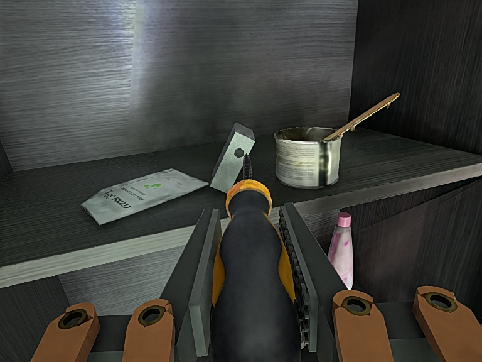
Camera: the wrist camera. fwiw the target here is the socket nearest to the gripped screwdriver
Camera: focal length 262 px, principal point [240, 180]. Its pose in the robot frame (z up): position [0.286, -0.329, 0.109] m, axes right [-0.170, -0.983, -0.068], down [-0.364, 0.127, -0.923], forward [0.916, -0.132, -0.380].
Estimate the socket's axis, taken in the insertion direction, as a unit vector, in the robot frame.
[0.99, -0.15, 0.00]

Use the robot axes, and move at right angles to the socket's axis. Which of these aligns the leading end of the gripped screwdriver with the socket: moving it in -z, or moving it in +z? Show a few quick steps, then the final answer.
Move right ≈ -6.2 mm, along [-0.15, -0.99, 0.02]
Move away from the camera ≈ 6.0 mm, along [0.00, -0.02, -1.00]
z: -6.2 × 0.02 + 6.0 × -1.0 = -6.1 mm
Answer: -z

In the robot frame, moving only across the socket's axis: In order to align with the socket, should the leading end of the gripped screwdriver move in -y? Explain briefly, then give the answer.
Move right ≈ -6.2 mm, along [-0.15, -0.99, 0.02]
Move away from the camera ≈ 6.0 mm, along [0.00, -0.02, -1.00]
y: -6.2 × -0.99 + 6.0 × -0.02 = 6.0 mm
Answer: No

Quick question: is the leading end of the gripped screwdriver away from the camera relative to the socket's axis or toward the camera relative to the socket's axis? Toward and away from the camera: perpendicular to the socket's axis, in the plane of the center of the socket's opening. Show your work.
Leading end at [246, 154], socket at [239, 153]
Gap along the axis ≈ 26.5 mm
Pushed straight in, it lands at [245, 146]
Its miss has a component of 6.3 px toward the camera
Scale that way ≈ 1.05 px/mm
Offset = 6.3 / 1.05 = 6.0 mm
Answer: Toward

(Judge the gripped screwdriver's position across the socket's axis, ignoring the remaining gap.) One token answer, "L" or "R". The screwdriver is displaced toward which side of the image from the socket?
R

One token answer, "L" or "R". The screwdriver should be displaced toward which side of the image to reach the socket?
L

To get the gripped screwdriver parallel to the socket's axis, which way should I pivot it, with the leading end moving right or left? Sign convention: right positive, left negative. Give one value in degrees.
-1

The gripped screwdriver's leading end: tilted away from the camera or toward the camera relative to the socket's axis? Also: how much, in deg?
Toward, 5°

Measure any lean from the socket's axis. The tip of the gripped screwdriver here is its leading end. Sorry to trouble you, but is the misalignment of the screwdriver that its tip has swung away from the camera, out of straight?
No

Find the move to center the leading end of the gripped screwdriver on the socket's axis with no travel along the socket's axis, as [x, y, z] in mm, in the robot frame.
[0.9, 6.0, -6.1]

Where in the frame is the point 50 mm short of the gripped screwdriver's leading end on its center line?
[247, 182]

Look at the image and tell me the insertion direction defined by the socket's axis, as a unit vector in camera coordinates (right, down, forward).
[-0.02, -0.38, 0.93]
